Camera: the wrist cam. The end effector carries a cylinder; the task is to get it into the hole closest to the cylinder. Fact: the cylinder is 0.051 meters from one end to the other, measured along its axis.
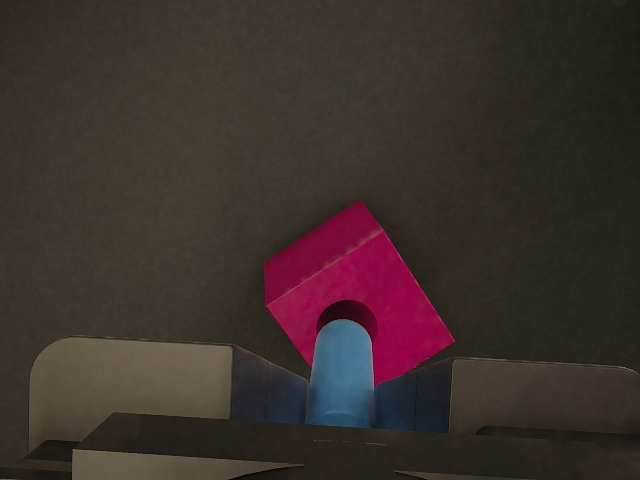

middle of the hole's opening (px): [347, 329]
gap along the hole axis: 29 mm
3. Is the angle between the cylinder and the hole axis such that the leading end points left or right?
right
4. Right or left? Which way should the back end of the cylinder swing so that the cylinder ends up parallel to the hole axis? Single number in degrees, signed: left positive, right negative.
-8.1
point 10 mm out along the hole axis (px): [351, 341]
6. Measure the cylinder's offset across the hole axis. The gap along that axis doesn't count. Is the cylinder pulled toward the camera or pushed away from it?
pulled
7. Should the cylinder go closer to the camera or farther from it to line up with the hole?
Farther
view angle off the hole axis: 23.1 degrees
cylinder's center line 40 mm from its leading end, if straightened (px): [365, 413]
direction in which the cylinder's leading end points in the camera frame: [0.05, -0.28, 0.96]
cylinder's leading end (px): [343, 344]
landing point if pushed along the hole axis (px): [333, 309]
